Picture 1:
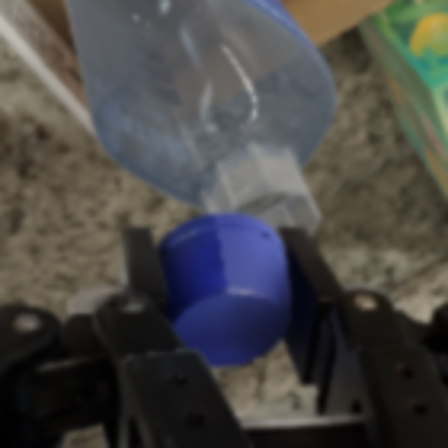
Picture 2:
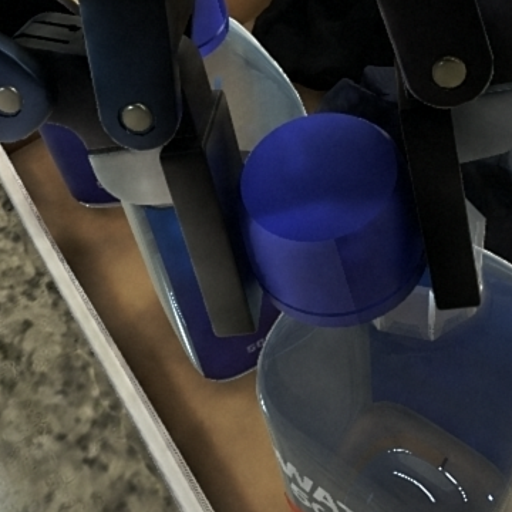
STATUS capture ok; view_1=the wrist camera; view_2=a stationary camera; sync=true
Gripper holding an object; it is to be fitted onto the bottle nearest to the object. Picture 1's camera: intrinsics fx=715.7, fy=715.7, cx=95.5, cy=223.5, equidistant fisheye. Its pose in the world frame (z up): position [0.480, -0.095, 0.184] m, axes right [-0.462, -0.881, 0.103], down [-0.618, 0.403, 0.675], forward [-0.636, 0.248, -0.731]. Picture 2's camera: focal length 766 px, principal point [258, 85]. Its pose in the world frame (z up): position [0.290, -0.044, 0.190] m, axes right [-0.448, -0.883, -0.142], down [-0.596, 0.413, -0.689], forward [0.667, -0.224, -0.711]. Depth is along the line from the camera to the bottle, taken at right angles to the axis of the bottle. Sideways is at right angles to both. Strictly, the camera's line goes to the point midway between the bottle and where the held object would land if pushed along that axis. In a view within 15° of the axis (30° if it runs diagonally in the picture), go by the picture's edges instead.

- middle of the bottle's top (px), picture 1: [270, 227]
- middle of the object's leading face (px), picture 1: [216, 260]
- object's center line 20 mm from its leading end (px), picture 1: [227, 326]
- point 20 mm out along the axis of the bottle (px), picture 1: [295, 290]
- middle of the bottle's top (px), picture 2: [414, 231]
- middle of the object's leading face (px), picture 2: [339, 246]
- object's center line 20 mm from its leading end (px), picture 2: [318, 179]
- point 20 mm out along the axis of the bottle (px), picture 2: [414, 164]
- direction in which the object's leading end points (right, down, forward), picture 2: [0.24, 0.68, 0.69]
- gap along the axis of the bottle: 4.5 mm
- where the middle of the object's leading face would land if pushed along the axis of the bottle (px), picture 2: [341, 259]
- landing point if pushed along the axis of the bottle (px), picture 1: [212, 247]
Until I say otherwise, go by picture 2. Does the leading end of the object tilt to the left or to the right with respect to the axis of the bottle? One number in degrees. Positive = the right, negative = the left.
6
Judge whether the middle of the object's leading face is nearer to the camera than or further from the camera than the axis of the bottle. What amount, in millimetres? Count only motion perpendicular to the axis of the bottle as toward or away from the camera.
nearer, 5.5 mm
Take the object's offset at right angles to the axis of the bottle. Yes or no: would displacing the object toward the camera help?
No
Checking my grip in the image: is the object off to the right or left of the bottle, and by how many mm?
Left, 13.5 mm
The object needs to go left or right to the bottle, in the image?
Right
